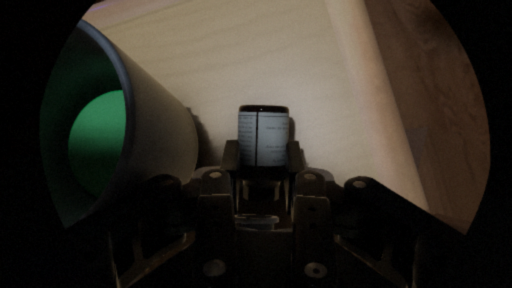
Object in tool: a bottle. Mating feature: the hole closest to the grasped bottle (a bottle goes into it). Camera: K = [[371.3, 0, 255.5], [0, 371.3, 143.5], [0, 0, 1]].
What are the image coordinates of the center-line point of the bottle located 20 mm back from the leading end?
(262, 159)
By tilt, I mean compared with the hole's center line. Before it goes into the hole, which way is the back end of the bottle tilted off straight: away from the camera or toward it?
The back end is tilted 10.5° toward the camera.
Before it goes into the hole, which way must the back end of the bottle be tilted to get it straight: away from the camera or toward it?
The back end must be tilted 10.5° away from the camera.
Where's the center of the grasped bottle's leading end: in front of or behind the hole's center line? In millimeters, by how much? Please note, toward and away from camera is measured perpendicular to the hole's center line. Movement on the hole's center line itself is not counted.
Hard to tell from this view: probably between 17 mm in front and 9 mm behind. I'd look again from closer, or from another side.
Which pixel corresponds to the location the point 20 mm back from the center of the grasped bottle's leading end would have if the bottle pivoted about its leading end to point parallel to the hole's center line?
(261, 159)
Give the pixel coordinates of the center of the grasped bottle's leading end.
(260, 198)
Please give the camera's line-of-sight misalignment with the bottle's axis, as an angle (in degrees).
77.5
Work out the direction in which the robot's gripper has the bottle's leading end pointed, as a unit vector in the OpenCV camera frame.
[-0.03, 1.00, 0.07]
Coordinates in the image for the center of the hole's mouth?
(254, 216)
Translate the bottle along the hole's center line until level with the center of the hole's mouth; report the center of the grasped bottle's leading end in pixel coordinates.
(260, 216)
